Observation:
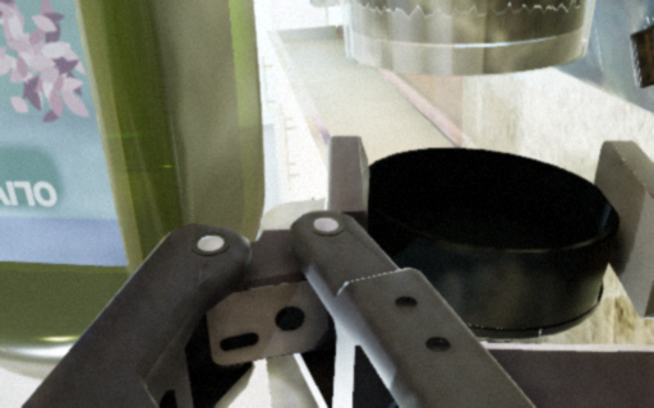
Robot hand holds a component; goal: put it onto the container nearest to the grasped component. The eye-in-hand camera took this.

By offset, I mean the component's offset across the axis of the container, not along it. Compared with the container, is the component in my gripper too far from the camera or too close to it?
It's too close to the camera.

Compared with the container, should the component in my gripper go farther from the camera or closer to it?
It should go farther from the camera.

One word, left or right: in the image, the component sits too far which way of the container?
right

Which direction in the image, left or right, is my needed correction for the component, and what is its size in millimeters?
Left, 5.0 mm

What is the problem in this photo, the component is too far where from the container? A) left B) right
B

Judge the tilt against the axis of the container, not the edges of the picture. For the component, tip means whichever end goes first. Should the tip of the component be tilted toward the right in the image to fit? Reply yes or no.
no

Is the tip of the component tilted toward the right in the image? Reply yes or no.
yes

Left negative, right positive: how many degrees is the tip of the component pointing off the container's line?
6.7°
